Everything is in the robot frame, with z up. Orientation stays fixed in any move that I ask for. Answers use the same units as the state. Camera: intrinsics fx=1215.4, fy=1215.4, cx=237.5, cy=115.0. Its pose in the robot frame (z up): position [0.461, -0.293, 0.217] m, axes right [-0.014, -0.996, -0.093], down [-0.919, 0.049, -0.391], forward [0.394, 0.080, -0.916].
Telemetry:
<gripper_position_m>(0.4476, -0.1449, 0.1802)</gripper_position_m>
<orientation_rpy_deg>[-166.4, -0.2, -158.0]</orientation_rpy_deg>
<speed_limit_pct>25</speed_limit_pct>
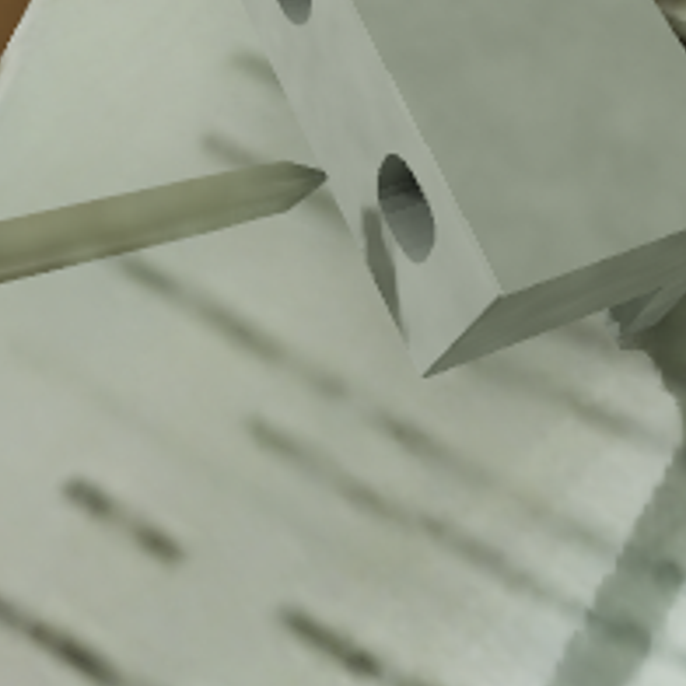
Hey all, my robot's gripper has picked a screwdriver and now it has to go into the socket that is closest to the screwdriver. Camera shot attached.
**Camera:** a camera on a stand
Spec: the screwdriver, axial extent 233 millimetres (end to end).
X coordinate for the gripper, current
0.4476 m
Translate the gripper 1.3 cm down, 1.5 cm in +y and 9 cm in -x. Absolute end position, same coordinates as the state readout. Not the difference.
(0.3576, -0.1299, 0.1672)
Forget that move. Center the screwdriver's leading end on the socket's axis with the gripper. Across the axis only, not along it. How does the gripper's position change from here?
(-0.0067, -0.0040, 0.0045)
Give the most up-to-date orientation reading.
[-166.4, -0.2, -158.0]
